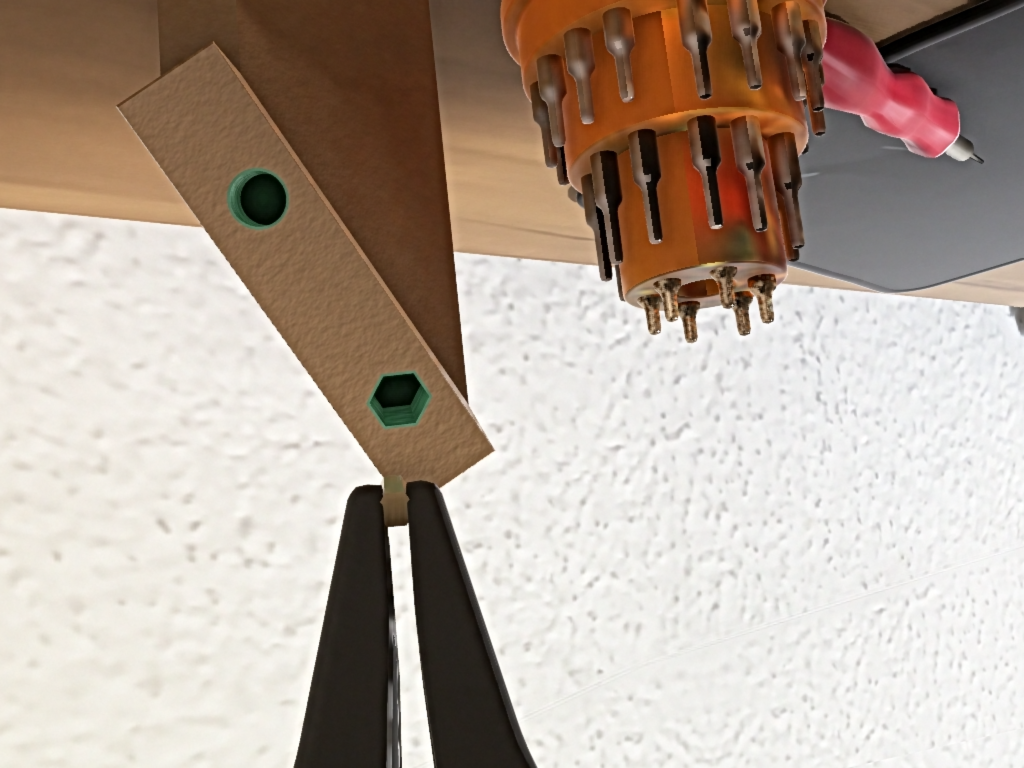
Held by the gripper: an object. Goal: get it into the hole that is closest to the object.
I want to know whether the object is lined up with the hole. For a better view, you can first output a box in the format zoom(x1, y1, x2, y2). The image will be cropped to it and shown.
zoom(220, 340, 510, 630)
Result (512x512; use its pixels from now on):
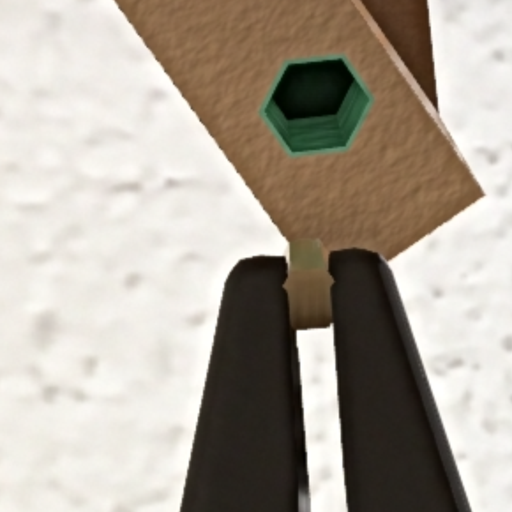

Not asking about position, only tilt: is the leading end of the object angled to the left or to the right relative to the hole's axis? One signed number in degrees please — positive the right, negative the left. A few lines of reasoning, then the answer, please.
Leading end at (304, 248)
20 mm back along its center line: (308, 282)
If it were straight, that would be at (314, 323)
The difference has a component of 6.1 px to the left
At about 16.0 px/mm, that's 6.1 / 16.0 = 0.4 mm
Its tail end leans asin(0.4 / 20) = 1° that way, so its leading end points to the right
=> +1

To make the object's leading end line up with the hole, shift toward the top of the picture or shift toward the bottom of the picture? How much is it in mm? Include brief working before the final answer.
Leading end at (304, 248), hole at (316, 105)
Gap along the axis ≈ 7.1 mm
Pushed straight in, it lands at (300, 226)
Its miss has a component of 120.5 px toward the bottom of the picture
Scale that way ≈ 12.98 px/mm
Offset = 120.5 / 12.98 = 9.3 mm
=> Up, 9.3 mm

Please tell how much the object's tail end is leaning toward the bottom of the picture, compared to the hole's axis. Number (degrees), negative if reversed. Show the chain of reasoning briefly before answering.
Leading end at (304, 248)
20 mm back along its center line: (308, 282)
If it were straight, that would be at (314, 323)
The difference has a component of 40.2 px toward the top of the picture
At about 15.47 px/mm, that's 40.2 / 15.47 = 2.6 mm
Its tail end leans asin(2.6 / 20) = 7° that way, so its leading end points toward the bottom of the picture
=> -7

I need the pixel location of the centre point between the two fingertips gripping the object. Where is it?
(310, 283)

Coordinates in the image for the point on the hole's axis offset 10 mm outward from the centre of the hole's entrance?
(322, 129)
